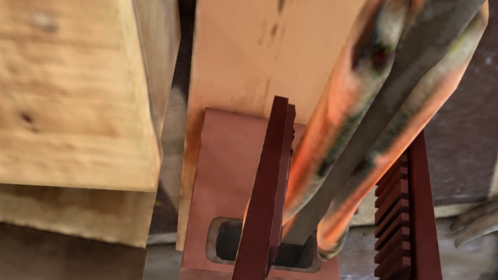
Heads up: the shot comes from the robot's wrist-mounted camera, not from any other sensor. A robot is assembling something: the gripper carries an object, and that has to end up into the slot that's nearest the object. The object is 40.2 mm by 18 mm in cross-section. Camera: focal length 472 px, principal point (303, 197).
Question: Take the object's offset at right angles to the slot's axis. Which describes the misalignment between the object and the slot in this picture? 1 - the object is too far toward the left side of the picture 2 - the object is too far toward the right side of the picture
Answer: 2
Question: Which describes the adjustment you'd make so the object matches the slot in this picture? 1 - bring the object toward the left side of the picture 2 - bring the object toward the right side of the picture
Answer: 1
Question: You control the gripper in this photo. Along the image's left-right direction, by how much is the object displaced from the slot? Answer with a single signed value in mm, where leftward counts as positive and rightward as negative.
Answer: -7.3 mm
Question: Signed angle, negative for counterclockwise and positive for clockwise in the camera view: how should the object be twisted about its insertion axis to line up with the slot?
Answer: -2°
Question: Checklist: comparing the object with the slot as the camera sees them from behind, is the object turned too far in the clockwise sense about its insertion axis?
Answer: Yes
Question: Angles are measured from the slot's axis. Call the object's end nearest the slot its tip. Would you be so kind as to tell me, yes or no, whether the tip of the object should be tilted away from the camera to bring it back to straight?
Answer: No
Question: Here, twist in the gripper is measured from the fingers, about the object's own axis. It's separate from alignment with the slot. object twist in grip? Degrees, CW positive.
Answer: -2°
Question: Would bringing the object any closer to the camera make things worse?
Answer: No
